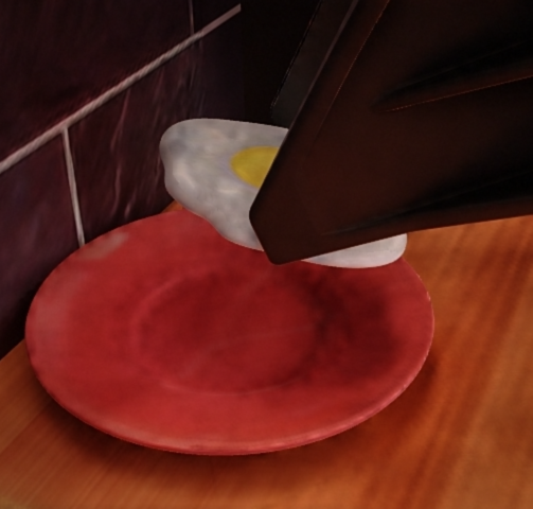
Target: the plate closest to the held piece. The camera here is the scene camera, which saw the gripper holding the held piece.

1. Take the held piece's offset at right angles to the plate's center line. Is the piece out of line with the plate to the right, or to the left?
right
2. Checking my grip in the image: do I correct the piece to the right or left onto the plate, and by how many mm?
Left, 11 mm
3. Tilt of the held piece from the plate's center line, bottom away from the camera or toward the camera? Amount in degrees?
Toward, 1°
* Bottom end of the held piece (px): (275, 197)
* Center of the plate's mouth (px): (229, 301)
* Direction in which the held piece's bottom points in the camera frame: [-0.22, 0.83, 0.51]
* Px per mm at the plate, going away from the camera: 2.4
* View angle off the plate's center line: 55°
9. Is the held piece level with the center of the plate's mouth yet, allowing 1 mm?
No
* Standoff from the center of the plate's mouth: 28 mm
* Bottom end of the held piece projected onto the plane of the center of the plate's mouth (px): (277, 303)
